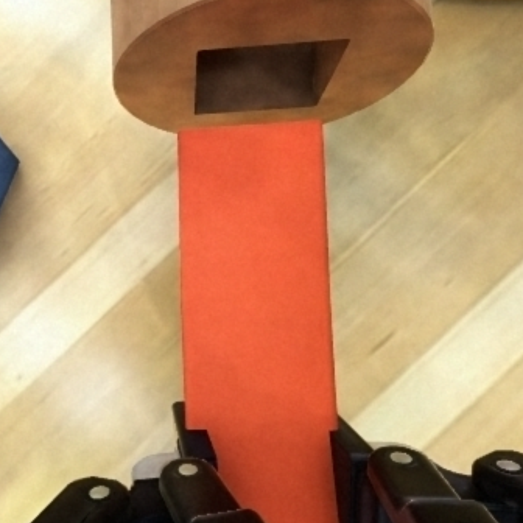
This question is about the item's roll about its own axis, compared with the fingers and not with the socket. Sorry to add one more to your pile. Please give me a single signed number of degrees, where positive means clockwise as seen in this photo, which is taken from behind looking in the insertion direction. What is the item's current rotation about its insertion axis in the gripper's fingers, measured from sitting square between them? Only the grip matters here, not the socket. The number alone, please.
-7
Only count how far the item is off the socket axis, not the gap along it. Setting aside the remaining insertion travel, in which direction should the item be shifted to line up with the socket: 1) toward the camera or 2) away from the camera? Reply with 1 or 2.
2
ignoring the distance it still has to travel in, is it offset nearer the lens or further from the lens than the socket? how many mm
nearer the lens, 4 mm
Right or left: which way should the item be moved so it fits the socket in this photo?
right
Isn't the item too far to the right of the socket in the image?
No
